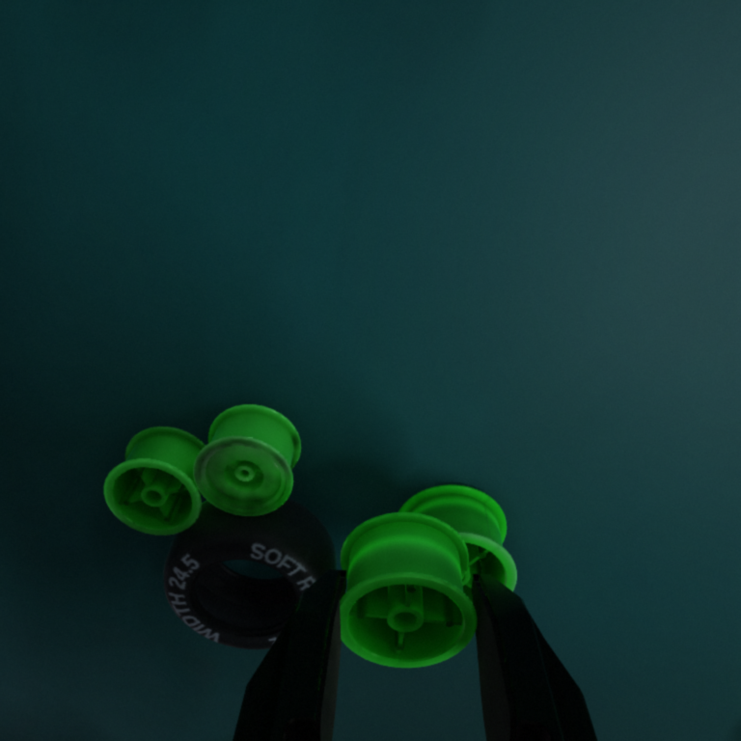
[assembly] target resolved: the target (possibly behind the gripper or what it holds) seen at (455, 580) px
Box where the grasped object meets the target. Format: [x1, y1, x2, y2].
[170, 350, 560, 740]
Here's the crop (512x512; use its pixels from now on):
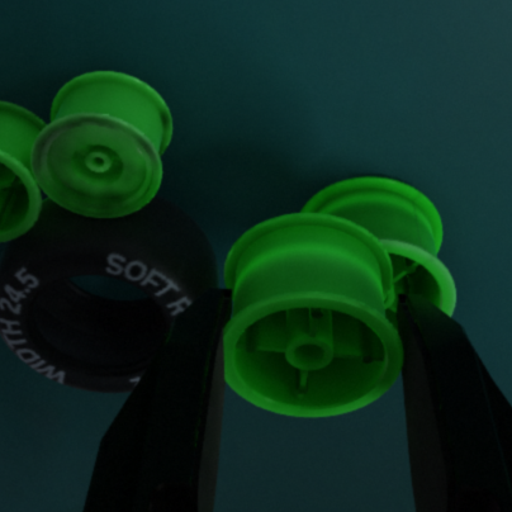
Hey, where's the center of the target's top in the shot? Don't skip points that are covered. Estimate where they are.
(374,302)
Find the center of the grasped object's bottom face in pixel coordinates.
(307,273)
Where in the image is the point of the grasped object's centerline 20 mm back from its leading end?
(309,358)
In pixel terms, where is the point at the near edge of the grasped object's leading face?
(302,210)
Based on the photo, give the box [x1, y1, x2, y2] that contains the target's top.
[293, 241, 457, 357]
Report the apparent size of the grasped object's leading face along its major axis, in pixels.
168 px
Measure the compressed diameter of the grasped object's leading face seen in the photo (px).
118 px
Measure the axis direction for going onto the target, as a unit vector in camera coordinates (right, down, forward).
[0.04, -0.48, 0.87]
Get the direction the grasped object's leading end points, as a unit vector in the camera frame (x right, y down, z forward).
[0.03, -0.51, 0.86]
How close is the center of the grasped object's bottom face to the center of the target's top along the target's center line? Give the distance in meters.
0.002 m
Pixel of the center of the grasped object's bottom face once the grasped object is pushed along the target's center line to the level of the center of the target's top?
(307,265)
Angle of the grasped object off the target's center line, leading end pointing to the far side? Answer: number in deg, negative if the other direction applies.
-2
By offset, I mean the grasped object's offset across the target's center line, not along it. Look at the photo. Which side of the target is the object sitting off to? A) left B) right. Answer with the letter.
A
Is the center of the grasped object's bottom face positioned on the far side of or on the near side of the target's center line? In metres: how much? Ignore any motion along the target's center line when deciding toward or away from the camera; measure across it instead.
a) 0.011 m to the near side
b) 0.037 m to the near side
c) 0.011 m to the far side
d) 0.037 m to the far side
a
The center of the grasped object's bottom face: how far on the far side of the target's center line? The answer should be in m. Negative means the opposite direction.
-0.011
